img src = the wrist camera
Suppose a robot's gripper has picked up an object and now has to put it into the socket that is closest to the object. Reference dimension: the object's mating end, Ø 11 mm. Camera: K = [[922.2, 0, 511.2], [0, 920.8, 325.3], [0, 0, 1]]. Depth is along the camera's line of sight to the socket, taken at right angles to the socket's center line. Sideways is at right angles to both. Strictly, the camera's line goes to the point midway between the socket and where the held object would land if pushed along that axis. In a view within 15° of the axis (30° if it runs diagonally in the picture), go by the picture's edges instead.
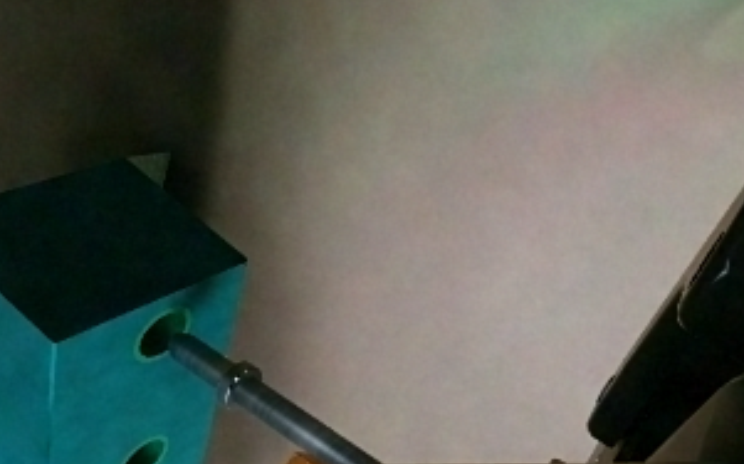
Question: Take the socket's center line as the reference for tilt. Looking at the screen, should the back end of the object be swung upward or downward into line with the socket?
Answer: downward
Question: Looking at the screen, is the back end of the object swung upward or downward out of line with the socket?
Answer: upward
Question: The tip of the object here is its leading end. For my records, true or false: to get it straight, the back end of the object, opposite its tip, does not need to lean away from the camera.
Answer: False
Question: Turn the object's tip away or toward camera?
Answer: toward
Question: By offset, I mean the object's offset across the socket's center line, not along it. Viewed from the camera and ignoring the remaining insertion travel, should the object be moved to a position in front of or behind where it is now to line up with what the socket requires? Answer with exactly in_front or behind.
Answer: behind
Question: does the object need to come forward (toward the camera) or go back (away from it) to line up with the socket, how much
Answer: back, 3.6 mm
